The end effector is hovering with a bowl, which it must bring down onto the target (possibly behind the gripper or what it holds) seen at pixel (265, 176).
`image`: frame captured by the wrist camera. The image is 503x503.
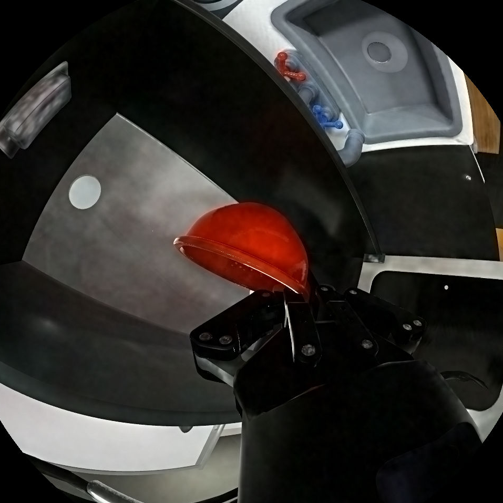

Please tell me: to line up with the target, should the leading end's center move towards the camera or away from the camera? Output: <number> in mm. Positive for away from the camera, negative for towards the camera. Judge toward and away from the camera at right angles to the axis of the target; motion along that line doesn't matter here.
-13.7
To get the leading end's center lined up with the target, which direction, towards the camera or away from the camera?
towards
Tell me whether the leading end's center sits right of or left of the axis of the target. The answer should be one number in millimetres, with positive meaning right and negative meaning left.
14.1
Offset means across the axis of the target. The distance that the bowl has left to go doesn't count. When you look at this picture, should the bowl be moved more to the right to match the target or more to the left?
left
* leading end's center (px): (263, 219)
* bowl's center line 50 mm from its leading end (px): (239, 274)
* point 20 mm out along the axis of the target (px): (256, 194)
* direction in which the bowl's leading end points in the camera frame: [0.39, -0.90, 0.20]
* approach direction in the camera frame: [0.39, -0.90, 0.20]
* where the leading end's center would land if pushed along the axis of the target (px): (276, 191)
